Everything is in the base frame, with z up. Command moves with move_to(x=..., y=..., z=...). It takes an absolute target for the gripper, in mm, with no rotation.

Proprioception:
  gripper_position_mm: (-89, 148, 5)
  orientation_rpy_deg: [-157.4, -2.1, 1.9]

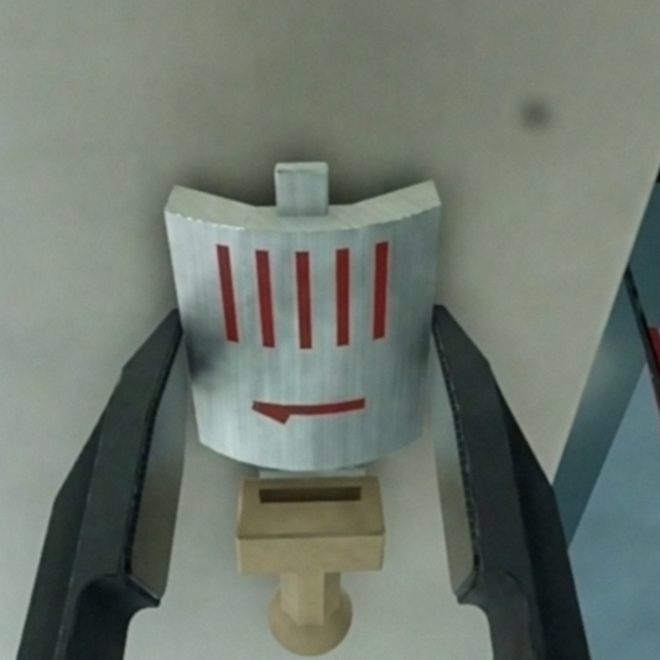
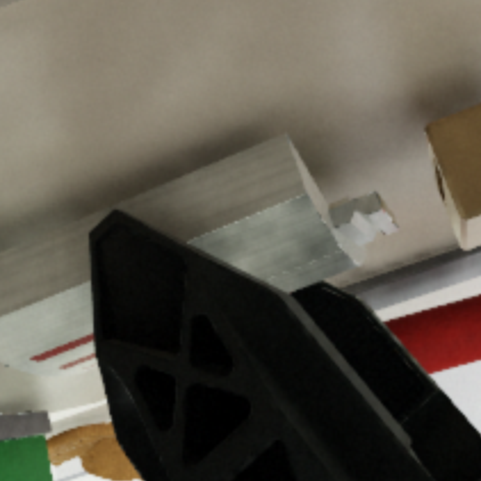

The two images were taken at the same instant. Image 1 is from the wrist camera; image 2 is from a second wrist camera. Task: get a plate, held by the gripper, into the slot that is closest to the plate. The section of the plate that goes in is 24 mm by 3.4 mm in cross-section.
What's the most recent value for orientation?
[-157.4, -2.1, 1.9]
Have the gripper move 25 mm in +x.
move_to(x=-64, y=148, z=5)
